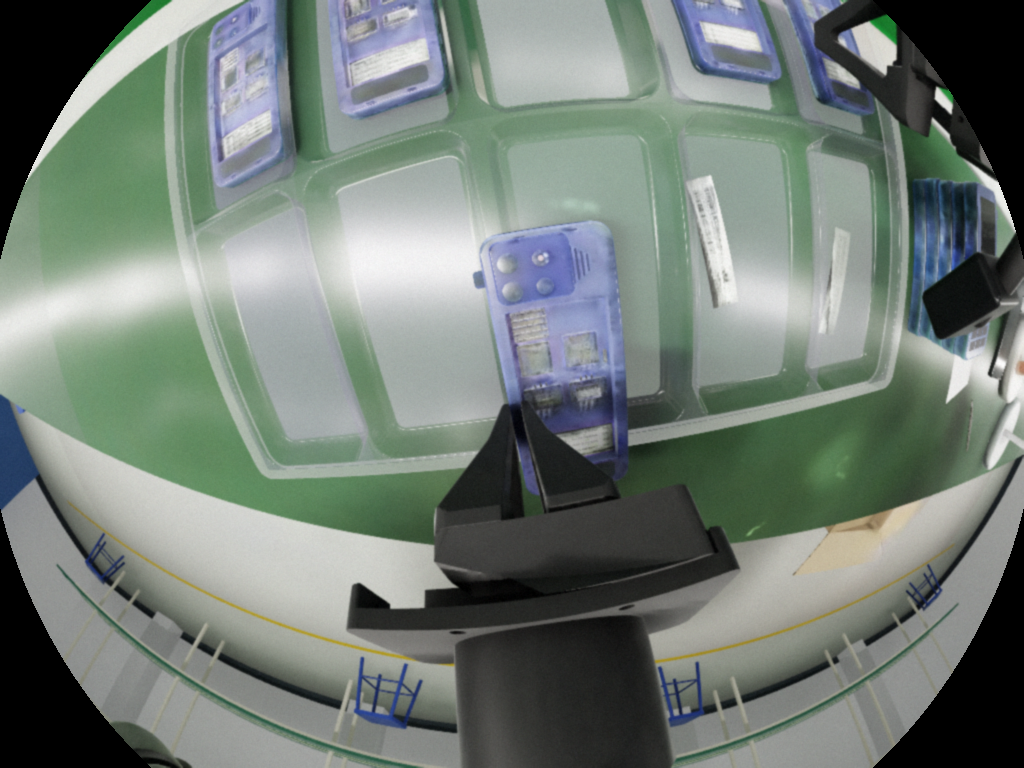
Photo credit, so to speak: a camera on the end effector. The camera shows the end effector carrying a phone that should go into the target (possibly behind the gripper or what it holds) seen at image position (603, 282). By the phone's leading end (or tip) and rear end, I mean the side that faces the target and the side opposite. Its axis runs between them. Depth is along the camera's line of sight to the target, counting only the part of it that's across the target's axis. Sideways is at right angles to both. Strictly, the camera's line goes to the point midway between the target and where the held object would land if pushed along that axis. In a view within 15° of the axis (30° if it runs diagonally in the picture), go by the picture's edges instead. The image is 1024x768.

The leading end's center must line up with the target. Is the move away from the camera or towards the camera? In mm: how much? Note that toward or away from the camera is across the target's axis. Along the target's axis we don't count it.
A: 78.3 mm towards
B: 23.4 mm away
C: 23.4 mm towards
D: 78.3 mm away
C
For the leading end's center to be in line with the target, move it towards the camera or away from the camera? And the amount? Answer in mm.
23.4 mm towards
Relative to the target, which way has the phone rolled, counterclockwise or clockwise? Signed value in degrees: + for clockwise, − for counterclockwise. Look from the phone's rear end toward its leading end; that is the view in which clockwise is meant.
-0.6
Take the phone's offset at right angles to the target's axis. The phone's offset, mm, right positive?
-38.6 mm
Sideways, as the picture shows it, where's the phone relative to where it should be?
Too far left
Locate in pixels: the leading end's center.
(556, 367)
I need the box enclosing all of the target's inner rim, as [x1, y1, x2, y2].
[480, 108, 686, 444]
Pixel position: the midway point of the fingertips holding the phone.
(516, 412)
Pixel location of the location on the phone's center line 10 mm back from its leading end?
(560, 375)
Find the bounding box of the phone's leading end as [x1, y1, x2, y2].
[474, 221, 621, 480]
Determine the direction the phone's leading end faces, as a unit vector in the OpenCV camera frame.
[-0.03, -0.40, 0.92]
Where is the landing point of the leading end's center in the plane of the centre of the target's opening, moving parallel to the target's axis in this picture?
(556, 365)
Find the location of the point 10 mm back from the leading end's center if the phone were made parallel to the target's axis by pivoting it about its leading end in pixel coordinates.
(558, 375)
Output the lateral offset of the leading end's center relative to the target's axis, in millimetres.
45.1
